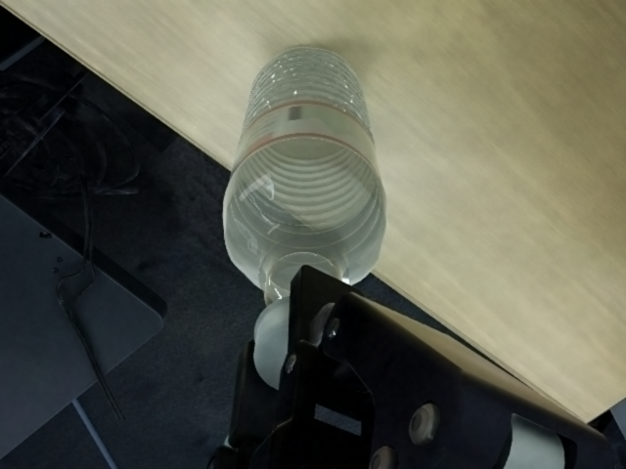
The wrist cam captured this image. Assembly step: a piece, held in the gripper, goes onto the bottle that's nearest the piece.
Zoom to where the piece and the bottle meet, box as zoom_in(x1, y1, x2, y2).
zoom_in(170, 200, 370, 400)
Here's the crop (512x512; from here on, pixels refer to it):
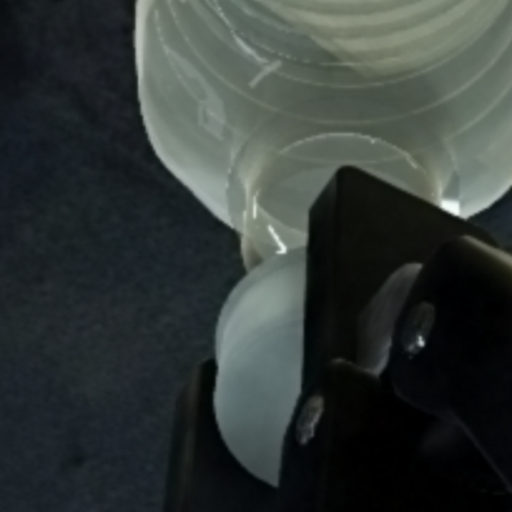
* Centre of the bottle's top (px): x=342, y=215
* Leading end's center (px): x=342, y=346
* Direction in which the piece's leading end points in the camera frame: [0.05, -0.48, 0.88]
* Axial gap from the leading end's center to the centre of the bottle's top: 26 mm
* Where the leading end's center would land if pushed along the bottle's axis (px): x=345, y=214
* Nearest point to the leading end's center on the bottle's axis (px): x=340, y=347
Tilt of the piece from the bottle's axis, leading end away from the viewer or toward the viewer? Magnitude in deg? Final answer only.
Away, 3°
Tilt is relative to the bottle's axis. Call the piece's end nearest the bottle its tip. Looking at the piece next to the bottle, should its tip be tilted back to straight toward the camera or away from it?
Its tip should be tilted back toward the camera.
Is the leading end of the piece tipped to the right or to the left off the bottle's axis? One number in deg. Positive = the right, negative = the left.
3
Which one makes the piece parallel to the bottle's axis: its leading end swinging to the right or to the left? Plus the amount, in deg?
Left, 3°
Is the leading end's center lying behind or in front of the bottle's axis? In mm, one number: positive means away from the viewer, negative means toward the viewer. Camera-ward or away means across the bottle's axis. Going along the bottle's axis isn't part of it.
0
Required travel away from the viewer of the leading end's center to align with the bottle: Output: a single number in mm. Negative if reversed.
0
